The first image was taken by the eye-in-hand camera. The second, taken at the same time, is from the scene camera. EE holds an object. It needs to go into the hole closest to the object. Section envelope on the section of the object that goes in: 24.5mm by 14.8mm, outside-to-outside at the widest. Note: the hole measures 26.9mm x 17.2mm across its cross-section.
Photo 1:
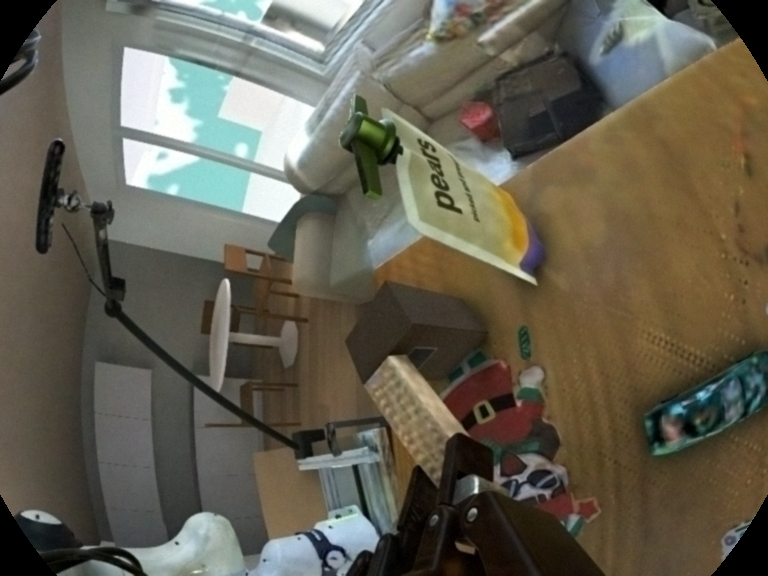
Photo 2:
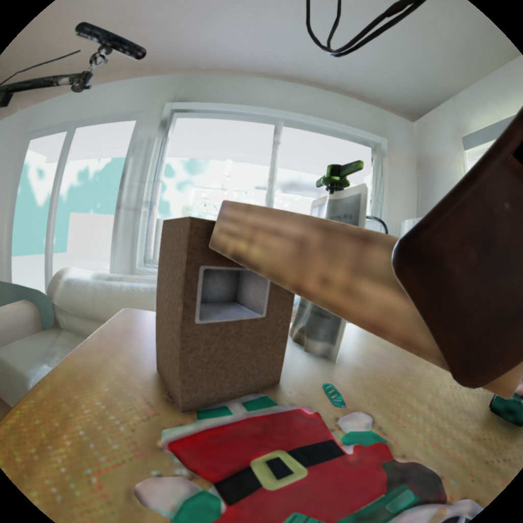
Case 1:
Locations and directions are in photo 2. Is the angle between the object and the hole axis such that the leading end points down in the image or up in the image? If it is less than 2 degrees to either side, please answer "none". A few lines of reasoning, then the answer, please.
Leading end at (246, 231)
30 mm back along its center line: (322, 258)
If it were straight, that would be at (323, 236)
The difference has a component of 21.0 px down in the image
At about 4.34 px/mm, that's 21.0 / 4.34 = 4.8 mm
Its tail end leans asin(4.8 / 30) = 9° that way, so its leading end points up in the image
=> Up
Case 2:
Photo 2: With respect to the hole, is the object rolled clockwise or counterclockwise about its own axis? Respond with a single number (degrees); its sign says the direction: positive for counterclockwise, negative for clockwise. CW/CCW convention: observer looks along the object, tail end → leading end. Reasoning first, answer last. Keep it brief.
Across its leading end, its midline runs from (239, 253) to (253, 210)
Matched to the hole, that would run from (241, 253) to (251, 209)
So it's rolled about 5° clockwise
=> -5
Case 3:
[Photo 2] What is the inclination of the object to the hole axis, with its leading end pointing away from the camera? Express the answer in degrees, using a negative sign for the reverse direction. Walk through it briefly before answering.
Leading end at (246, 231)
30 mm back along its center line: (322, 258)
If it were straight, that would be at (323, 236)
The difference has a component of 6.0 px away from the camera
At about 2.64 px/mm, that's 6.0 / 2.64 = 2.3 mm
Its tail end leans asin(2.3 / 30) = 4° that way, so its leading end points toward the camera
=> -4
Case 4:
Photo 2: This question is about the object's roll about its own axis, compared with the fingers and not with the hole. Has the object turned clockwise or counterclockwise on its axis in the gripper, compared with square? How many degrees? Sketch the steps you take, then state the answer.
Across its leading end, its midline runs from (239, 253) to (253, 210)
Square in the fingers, that would run from (241, 253) to (251, 209)
So it's rolled about 6° clockwise
=> 6 degrees clockwise
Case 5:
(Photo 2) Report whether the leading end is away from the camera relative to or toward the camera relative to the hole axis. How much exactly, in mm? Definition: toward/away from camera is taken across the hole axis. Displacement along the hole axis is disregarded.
4.6 mm toward
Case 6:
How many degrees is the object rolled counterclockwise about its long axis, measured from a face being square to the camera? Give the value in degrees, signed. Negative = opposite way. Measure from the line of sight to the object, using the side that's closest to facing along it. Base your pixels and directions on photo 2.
3
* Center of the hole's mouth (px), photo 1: (412, 363)
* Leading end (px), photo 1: (384, 370)
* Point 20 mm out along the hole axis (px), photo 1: (428, 392)
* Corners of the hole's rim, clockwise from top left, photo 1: (414, 348), (435, 349), (410, 377), (388, 377)
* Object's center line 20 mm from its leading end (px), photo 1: (405, 399)
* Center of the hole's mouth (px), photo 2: (236, 294)
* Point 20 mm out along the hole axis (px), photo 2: (275, 311)
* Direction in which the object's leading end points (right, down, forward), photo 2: [-0.63, -0.30, 0.72]
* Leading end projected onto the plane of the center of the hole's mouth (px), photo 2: (240, 231)
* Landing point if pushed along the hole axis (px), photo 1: (381, 365)
